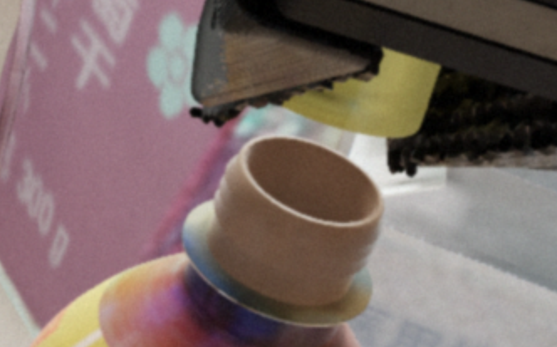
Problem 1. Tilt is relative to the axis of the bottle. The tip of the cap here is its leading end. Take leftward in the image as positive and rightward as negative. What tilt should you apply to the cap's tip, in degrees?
3°
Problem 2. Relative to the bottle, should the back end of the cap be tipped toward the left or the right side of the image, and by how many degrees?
Toward the right side, 3 degrees
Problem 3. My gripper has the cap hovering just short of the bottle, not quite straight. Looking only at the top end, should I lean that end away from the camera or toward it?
Toward the camera.
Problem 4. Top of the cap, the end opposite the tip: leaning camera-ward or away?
Away
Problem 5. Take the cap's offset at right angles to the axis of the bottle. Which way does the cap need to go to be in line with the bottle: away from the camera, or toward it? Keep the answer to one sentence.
It needs to go away from the camera.
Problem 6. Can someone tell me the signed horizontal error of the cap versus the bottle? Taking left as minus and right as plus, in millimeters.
-3.7 mm
